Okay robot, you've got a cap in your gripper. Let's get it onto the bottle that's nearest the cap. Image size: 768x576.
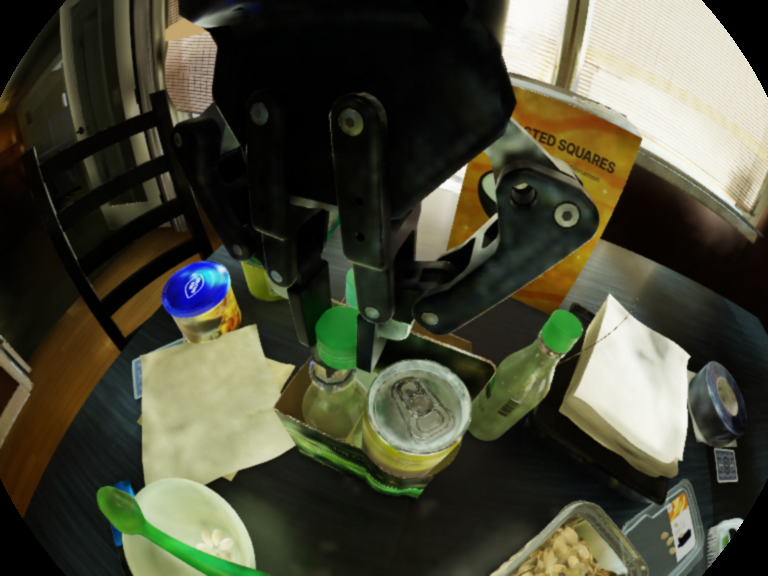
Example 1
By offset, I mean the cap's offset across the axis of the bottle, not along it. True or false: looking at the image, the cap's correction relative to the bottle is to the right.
False
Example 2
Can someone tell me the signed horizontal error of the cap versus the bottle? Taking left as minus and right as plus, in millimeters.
+6.9 mm
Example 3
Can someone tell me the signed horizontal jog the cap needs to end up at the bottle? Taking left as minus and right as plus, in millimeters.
-6.9 mm
